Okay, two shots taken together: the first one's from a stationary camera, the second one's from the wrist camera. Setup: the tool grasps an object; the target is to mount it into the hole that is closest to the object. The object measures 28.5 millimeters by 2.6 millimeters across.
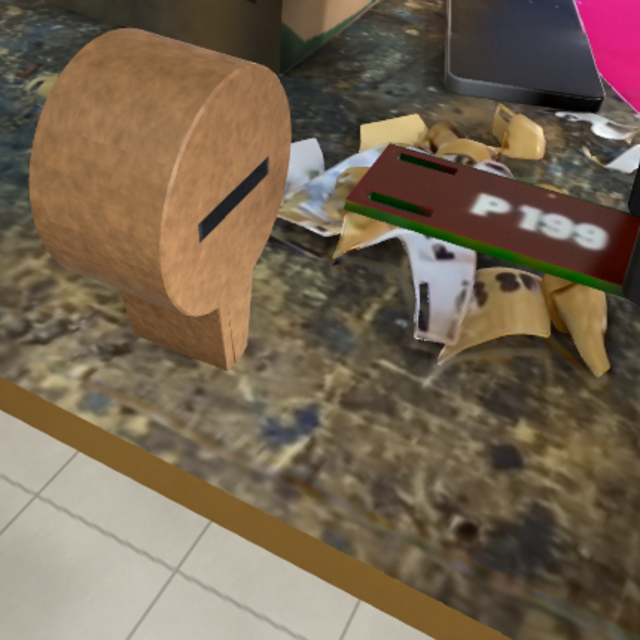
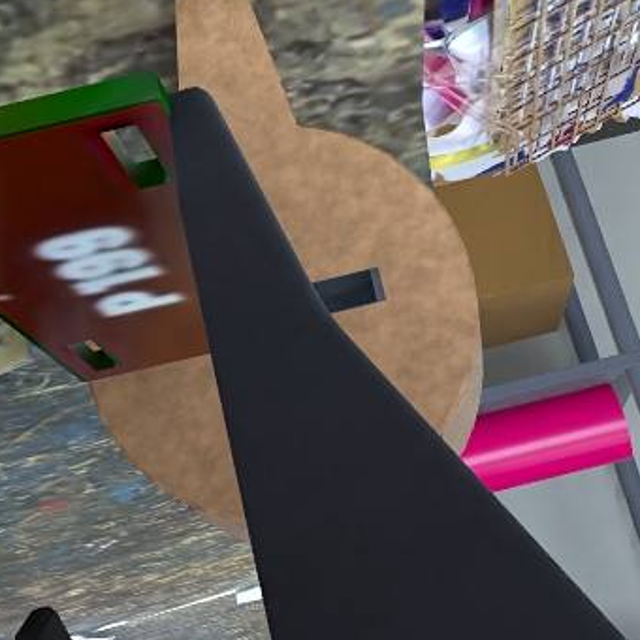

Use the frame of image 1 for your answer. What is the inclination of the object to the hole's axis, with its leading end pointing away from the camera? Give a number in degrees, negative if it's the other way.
0

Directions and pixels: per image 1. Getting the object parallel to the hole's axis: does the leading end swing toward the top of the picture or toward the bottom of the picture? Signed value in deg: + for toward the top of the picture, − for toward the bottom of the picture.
1

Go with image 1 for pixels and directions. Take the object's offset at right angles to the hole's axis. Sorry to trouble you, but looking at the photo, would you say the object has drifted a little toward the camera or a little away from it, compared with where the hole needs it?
away

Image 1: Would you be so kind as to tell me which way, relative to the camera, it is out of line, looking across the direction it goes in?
Away from the camera

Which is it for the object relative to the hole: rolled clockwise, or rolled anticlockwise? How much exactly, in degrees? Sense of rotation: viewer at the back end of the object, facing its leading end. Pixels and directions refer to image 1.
Clockwise, 1°

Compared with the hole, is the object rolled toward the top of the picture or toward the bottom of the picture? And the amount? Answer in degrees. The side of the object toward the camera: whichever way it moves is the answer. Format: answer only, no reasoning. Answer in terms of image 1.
Up, 1°

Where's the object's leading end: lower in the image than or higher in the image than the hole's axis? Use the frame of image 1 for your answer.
Higher

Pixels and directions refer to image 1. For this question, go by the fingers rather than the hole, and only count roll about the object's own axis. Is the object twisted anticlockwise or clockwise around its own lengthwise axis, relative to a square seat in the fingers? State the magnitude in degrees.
Clockwise, 2°
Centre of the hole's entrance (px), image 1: (236, 197)
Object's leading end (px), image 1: (368, 174)
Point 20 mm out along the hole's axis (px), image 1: (312, 222)
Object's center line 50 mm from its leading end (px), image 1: (583, 239)
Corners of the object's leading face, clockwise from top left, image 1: (389, 143), (388, 152), (344, 209), (345, 199)
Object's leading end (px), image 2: (187, 348)
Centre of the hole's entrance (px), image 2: (275, 309)
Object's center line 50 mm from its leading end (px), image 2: (85, 234)
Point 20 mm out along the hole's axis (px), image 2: (253, 271)
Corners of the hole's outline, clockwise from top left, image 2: (174, 318), (369, 270), (377, 301), (180, 349)
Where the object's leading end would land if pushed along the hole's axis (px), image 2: (226, 395)
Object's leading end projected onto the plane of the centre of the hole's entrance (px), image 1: (255, 138)

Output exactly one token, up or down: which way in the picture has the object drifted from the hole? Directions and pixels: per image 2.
down

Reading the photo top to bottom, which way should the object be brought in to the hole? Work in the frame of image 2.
Toward the top
